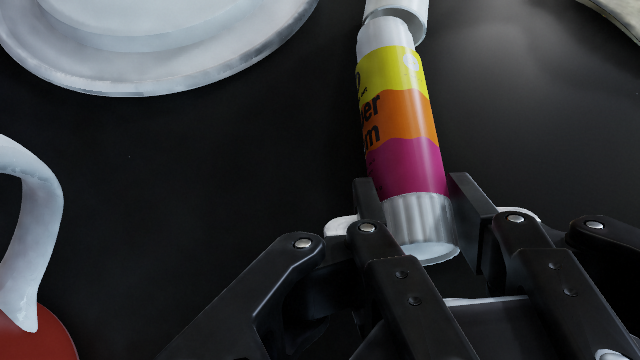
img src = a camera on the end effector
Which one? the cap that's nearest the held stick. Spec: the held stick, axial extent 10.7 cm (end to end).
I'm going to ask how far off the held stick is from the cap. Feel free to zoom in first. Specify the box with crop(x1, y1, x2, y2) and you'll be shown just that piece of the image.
crop(170, 0, 450, 280)
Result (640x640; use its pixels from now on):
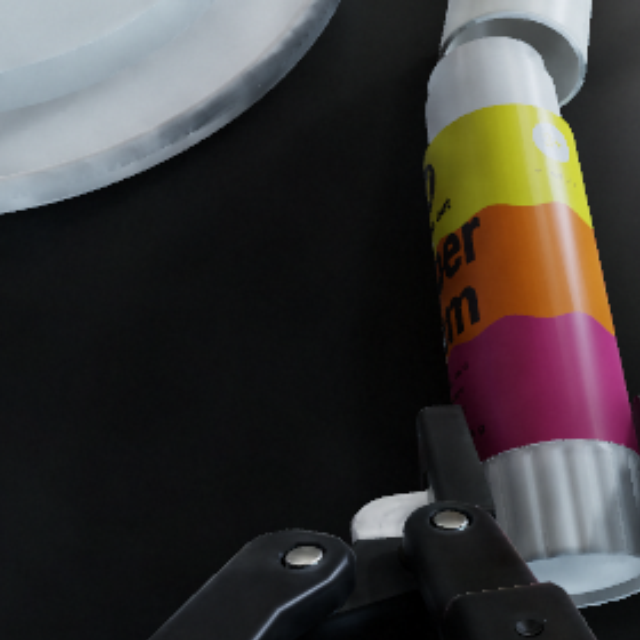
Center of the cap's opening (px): (510, 70)
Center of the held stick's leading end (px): (485, 80)
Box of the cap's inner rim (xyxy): [442, 16, 579, 117]
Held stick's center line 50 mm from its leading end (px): (518, 282)
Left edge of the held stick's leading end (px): (427, 84)
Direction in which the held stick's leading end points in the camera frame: [-0.06, -0.89, 0.46]
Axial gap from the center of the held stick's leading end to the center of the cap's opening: 4.4 mm
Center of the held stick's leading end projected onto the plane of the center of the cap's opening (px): (488, 64)
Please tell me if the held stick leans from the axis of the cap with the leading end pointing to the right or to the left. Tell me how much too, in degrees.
Left, 13°
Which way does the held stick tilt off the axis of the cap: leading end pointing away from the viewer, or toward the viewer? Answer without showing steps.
Away
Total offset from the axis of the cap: 4.7 mm
